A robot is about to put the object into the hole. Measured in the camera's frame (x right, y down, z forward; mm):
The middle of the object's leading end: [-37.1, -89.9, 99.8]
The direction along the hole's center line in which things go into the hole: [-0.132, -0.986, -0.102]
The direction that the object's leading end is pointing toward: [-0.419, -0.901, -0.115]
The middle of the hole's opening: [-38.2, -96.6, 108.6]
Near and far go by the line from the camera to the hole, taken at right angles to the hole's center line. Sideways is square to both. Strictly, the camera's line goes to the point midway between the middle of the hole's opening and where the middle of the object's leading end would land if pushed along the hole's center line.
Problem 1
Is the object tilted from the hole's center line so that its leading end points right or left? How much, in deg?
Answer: left, 17 deg
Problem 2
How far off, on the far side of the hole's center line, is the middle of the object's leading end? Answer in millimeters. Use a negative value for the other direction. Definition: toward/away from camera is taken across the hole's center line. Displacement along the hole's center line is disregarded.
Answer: -9
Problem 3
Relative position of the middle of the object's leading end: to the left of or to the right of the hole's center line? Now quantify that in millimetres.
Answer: left, 2 mm
